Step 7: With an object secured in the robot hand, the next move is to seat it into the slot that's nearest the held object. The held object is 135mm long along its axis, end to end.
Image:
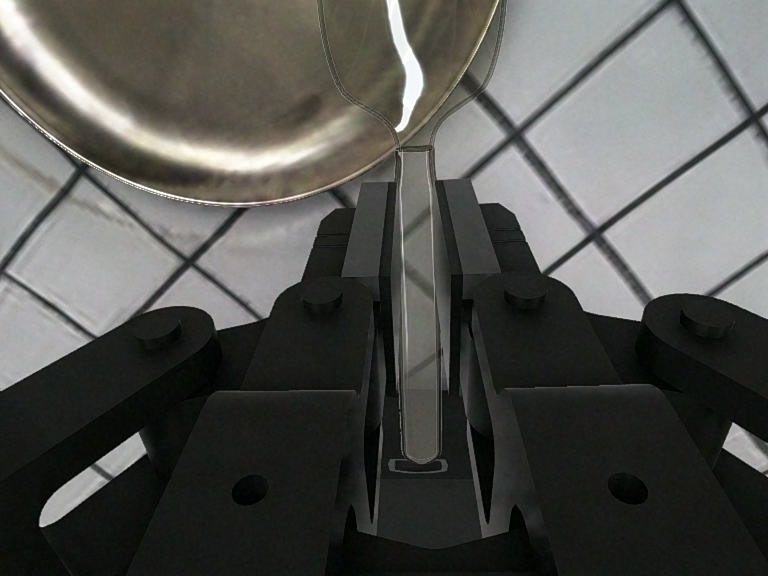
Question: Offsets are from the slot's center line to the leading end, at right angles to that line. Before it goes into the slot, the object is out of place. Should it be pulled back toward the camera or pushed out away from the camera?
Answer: Pushed out
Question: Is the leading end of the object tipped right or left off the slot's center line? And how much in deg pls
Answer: right, 1°
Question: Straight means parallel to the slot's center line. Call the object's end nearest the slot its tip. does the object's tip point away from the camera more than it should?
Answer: yes
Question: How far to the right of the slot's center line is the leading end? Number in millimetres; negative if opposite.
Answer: 1
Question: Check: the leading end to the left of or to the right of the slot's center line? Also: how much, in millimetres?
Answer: right, 1 mm
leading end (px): (421, 463)
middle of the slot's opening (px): (417, 466)
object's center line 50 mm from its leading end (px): (417, 305)
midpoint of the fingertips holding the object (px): (417, 242)
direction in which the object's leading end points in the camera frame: [0.06, 0.86, 0.50]
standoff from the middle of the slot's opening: 5 mm
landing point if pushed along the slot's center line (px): (421, 476)
